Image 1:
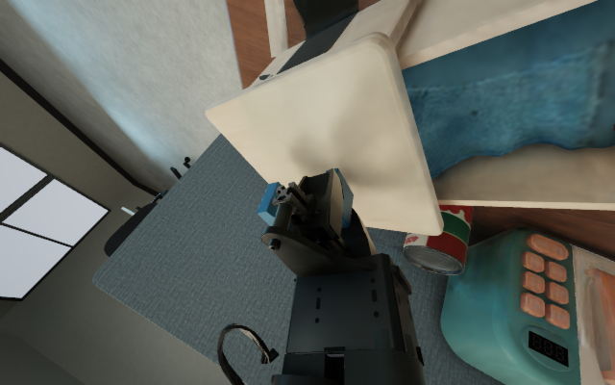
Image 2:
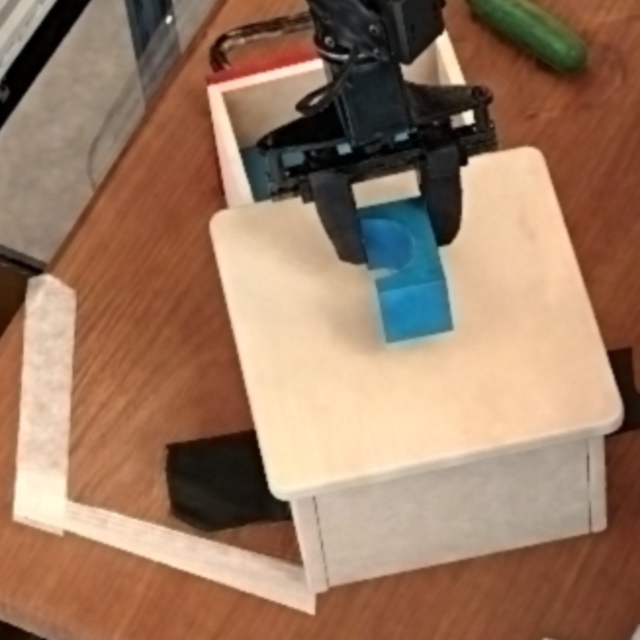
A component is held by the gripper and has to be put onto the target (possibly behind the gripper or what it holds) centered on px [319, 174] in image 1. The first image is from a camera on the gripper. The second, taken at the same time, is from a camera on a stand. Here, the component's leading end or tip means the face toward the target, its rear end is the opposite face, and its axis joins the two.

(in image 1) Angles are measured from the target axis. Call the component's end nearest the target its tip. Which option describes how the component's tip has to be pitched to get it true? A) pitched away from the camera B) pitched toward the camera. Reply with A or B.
B
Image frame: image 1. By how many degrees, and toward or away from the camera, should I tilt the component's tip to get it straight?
12 degrees, toward the camera.
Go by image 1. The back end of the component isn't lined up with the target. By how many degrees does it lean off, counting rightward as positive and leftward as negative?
+10°
